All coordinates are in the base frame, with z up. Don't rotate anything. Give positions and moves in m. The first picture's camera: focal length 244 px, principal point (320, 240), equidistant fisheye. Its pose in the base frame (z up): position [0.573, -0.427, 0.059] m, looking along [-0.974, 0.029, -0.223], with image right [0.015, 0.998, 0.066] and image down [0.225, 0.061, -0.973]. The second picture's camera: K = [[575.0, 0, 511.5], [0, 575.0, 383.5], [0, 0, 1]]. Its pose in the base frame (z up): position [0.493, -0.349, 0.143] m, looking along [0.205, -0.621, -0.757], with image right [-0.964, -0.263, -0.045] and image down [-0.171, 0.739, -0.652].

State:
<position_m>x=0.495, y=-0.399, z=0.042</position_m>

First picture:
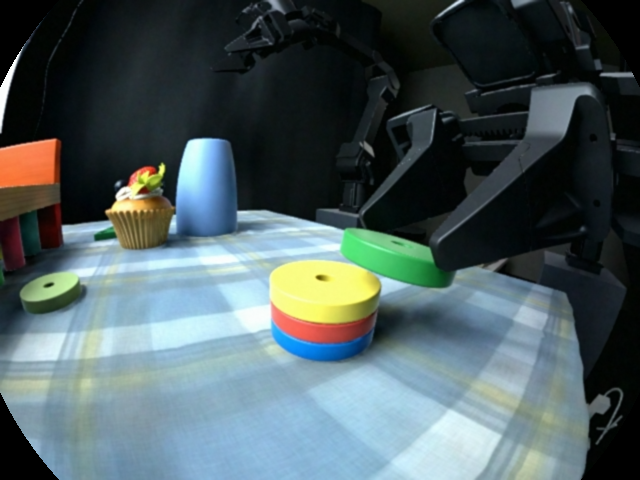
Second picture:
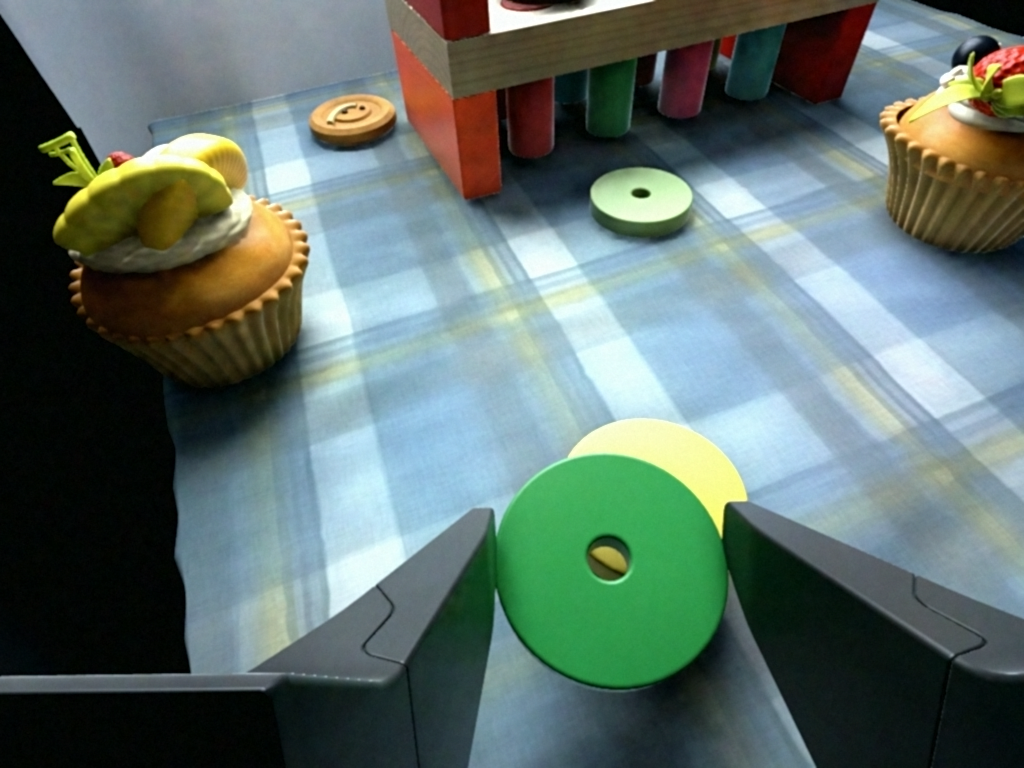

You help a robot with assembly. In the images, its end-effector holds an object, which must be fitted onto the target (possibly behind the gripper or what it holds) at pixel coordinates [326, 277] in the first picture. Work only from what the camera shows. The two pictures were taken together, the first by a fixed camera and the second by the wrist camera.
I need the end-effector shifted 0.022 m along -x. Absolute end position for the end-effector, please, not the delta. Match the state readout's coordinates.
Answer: x=0.473, y=-0.399, z=0.042
